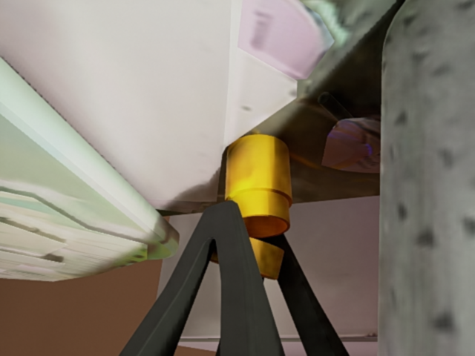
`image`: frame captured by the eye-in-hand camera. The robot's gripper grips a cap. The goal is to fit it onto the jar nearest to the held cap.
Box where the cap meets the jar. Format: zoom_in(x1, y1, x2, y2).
zoom_in(200, 160, 350, 310)
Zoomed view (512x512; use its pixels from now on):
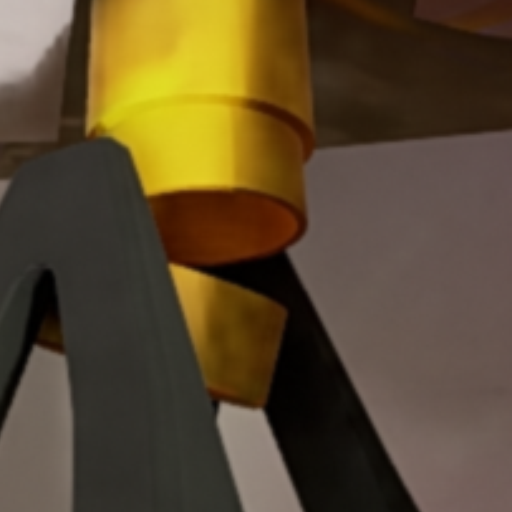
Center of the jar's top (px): (200, 228)
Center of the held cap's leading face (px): (167, 279)
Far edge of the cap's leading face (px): (175, 295)
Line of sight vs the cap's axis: 83 degrees
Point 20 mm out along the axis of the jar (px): (203, 405)
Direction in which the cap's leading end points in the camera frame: [0.27, -0.92, 0.29]
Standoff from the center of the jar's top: 4.8 mm
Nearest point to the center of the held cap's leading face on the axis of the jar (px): (201, 268)
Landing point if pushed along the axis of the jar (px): (167, 240)
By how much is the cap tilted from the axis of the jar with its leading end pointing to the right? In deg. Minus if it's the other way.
15
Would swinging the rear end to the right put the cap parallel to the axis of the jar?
Yes
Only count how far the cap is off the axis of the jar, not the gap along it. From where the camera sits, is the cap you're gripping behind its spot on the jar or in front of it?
Behind
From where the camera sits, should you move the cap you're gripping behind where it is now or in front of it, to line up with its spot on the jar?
In front
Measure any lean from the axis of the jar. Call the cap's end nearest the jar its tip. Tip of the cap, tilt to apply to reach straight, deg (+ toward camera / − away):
-12°
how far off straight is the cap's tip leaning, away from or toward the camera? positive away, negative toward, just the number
-12°
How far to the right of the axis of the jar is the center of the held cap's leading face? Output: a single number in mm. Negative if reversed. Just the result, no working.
-3.9
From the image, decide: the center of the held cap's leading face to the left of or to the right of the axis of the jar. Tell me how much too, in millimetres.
3.9 mm left
